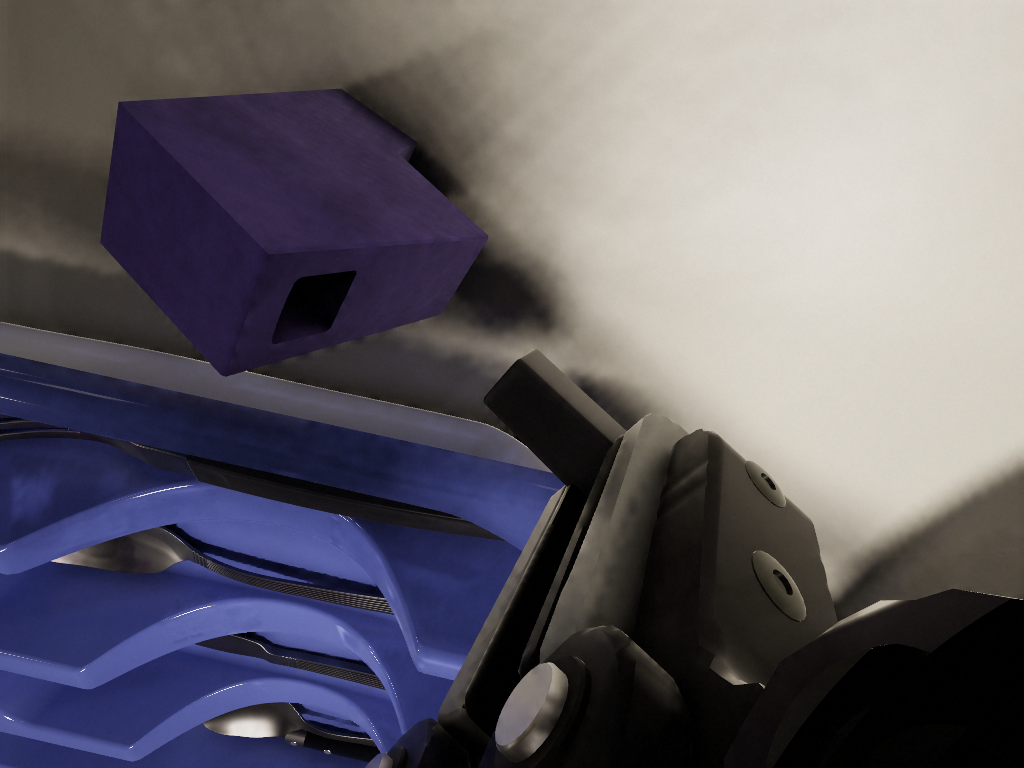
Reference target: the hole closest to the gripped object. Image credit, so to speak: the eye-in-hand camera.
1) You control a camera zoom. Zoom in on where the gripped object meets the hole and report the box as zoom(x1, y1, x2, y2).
zoom(130, 70, 610, 550)
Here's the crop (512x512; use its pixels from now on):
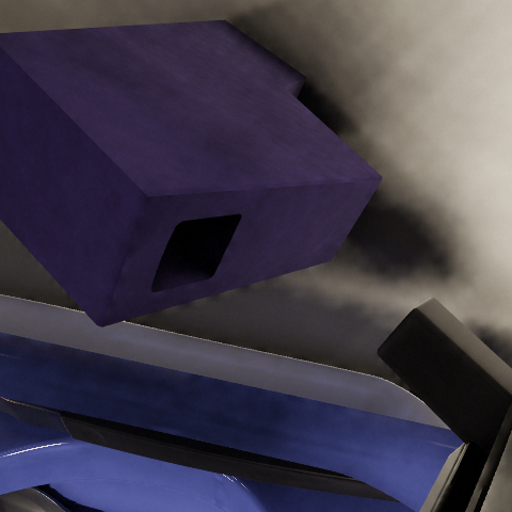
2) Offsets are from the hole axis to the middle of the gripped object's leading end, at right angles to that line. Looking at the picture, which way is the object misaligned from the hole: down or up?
Up
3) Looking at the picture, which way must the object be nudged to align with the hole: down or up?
Down
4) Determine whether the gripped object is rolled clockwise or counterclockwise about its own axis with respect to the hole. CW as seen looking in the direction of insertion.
clockwise
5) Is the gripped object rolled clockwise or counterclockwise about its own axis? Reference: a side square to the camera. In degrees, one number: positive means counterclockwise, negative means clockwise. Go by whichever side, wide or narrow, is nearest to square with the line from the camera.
+23
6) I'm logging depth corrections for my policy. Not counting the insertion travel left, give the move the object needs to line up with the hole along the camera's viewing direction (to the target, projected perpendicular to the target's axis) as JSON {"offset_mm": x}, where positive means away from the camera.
{"offset_mm": -7}
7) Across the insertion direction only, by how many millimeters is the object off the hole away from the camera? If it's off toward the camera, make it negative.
+7 mm
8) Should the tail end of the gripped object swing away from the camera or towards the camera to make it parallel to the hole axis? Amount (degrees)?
4 degrees towards
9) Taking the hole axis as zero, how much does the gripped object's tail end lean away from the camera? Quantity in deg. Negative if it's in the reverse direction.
+4
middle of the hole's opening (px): (196, 253)
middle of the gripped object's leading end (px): (403, 323)
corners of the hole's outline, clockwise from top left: (175, 221), (243, 213), (212, 277), (146, 294)
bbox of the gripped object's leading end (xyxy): [372, 294, 433, 354]
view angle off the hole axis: 60 degrees
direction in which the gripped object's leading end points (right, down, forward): [-0.72, -0.69, 0.07]
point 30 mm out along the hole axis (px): (366, 426)
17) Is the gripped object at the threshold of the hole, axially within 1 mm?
no
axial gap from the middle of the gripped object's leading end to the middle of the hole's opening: 23 mm
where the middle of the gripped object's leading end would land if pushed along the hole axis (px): (282, 206)
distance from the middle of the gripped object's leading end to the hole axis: 14 mm
